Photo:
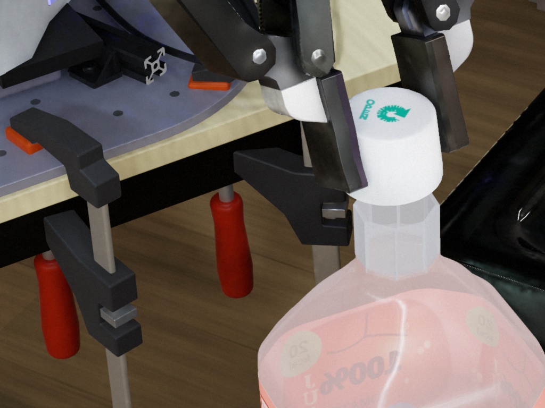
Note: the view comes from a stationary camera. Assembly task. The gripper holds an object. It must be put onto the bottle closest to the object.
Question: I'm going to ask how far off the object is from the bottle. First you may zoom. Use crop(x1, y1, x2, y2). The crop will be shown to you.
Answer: crop(310, 100, 520, 310)
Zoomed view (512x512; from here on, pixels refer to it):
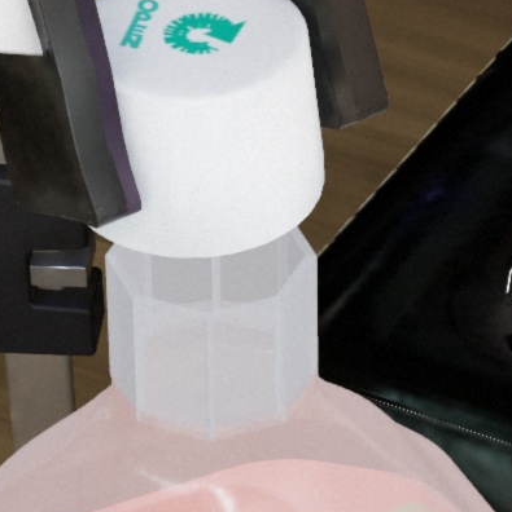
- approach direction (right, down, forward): [0.06, 0.80, 0.60]
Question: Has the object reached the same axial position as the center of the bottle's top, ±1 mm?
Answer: no
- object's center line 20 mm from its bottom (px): [190, 53]
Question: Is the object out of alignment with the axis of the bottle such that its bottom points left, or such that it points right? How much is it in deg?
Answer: right, 0.4 degrees
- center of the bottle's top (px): [210, 255]
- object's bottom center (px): [195, 181]
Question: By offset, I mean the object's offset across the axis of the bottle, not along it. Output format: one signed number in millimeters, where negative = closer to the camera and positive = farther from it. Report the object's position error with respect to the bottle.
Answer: -7
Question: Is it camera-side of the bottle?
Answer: Yes.
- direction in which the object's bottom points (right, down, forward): [0.06, 0.79, 0.61]
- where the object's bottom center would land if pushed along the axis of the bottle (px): [198, 288]
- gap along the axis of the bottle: 17 mm
